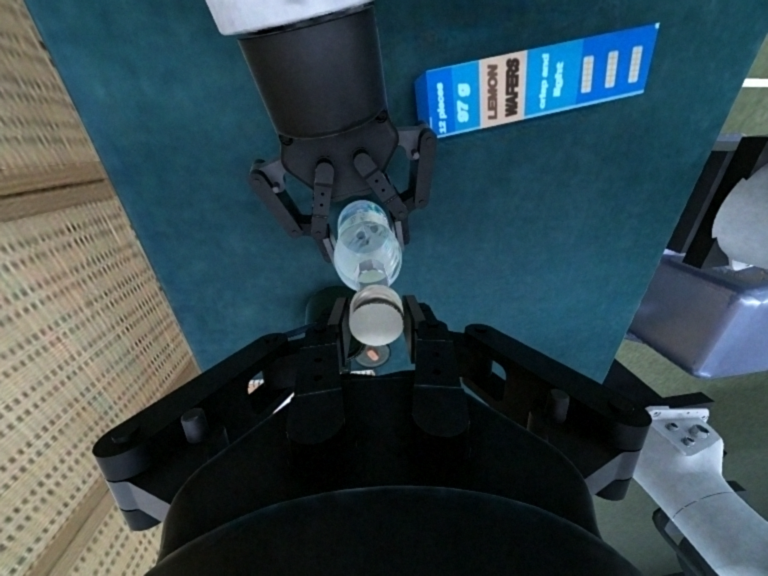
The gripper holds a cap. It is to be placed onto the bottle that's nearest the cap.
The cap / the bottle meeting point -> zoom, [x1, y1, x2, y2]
[310, 210, 430, 330]
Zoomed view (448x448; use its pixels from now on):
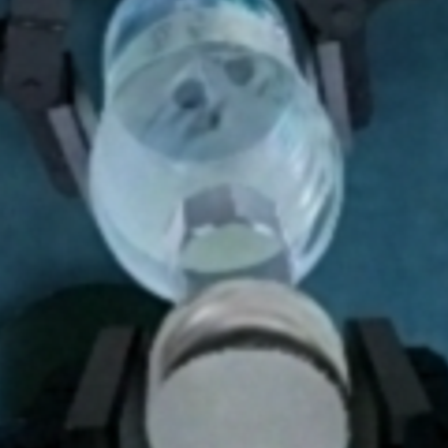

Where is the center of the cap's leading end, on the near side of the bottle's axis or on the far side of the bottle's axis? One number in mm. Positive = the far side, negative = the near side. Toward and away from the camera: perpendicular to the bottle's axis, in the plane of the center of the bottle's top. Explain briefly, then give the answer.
Leading end at [246, 358], bottle at [232, 277]
Gap along the axis ≈ 31.5 mm
Pushed straight on, it lands at [232, 270]
Its miss has a component of 7.4 px to the near side
Scale that way ≈ 4.73 px/mm
Offset = 7.4 / 4.73 = 1.6 mm
Answer: -1.6

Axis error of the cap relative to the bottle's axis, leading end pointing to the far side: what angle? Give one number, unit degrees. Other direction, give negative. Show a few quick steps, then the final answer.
If it were straight, the cap would be seen about 32° from end-on
It's seen about 33° from end-on
Its back end leans 33 - 32 = 1° to the far side, so its leading end points to the near side
Answer: -1

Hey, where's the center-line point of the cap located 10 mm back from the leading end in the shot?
[248, 395]

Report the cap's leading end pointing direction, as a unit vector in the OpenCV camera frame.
[-0.05, -0.49, 0.87]

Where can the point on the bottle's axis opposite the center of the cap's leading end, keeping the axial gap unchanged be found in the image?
[246, 367]
